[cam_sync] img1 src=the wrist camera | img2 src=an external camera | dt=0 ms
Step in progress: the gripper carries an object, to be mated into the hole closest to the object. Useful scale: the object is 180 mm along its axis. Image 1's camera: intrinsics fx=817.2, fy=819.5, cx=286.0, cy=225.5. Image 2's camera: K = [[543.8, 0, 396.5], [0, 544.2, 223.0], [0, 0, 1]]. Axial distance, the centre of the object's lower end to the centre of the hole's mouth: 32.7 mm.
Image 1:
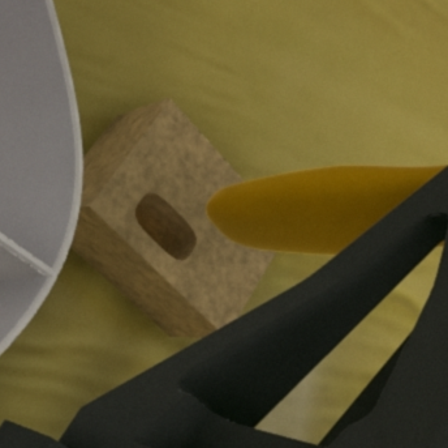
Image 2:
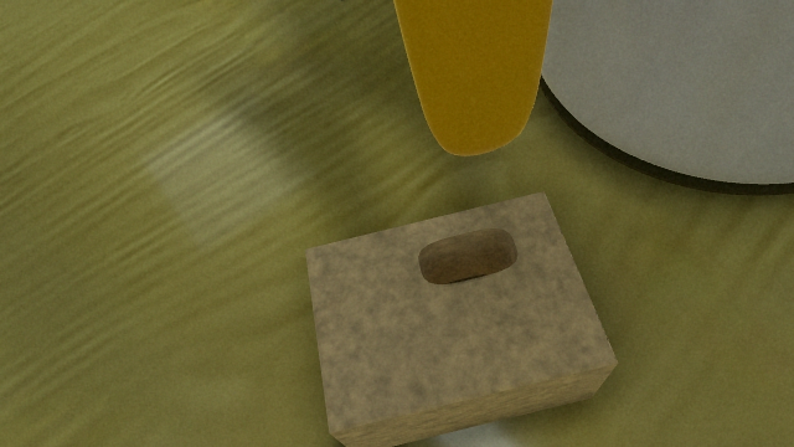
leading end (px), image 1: [218, 219]
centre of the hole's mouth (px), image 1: [166, 226]
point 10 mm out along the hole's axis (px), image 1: [187, 224]
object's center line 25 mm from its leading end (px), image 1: [285, 215]
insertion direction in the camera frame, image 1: [-0.67, 0.08, 0.73]
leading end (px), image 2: [481, 145]
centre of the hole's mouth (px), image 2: [467, 255]
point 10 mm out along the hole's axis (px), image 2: [466, 234]
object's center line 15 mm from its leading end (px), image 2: [478, 83]
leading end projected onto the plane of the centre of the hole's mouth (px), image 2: [479, 233]
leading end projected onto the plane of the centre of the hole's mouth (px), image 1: [147, 229]
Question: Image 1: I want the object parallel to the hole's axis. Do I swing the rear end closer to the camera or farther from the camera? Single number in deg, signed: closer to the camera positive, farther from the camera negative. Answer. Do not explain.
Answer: -1
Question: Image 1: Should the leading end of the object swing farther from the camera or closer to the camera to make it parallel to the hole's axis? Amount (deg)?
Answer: 1° closer
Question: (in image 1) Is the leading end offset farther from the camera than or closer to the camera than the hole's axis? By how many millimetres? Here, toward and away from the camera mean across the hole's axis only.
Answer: 6 mm closer
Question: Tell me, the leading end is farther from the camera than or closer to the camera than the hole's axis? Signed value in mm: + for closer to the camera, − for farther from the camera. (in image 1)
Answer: 6
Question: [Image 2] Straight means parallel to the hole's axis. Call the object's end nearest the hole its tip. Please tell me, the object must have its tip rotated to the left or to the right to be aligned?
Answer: To the left.
